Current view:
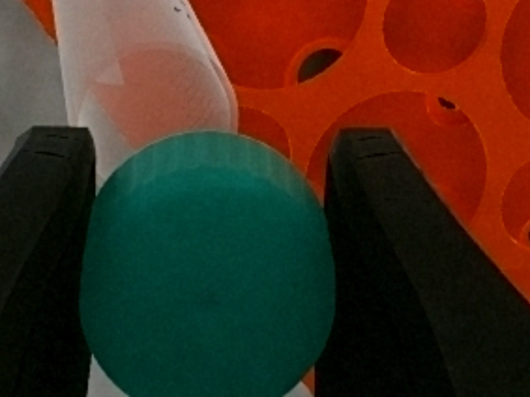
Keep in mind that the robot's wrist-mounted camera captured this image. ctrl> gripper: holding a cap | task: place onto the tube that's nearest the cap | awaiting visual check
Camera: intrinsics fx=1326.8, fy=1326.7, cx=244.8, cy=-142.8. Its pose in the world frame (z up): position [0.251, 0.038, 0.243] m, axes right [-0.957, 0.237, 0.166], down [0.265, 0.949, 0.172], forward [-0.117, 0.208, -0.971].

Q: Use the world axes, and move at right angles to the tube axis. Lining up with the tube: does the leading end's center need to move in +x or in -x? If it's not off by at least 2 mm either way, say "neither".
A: neither

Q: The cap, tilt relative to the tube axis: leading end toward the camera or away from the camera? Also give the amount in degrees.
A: Away, 9.0°

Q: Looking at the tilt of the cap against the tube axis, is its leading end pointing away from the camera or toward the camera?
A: Away

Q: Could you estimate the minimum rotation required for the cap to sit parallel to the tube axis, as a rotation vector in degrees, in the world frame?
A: [-9, -5, 0]

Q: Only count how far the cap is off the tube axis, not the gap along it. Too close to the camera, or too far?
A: Too far.

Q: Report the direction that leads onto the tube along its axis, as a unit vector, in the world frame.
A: [0.00, 0.00, -1.00]

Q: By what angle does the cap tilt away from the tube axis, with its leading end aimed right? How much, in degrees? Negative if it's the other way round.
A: +5.0

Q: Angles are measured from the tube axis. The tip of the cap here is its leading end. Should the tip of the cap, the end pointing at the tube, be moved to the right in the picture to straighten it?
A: No
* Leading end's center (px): [206, 252]
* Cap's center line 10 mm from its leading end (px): [208, 296]
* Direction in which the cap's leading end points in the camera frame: [-0.04, -0.04, 1.00]
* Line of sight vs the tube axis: 21.9°
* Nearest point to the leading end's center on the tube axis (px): [179, 210]
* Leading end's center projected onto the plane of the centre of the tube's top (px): [178, 159]
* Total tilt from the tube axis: 10.3°
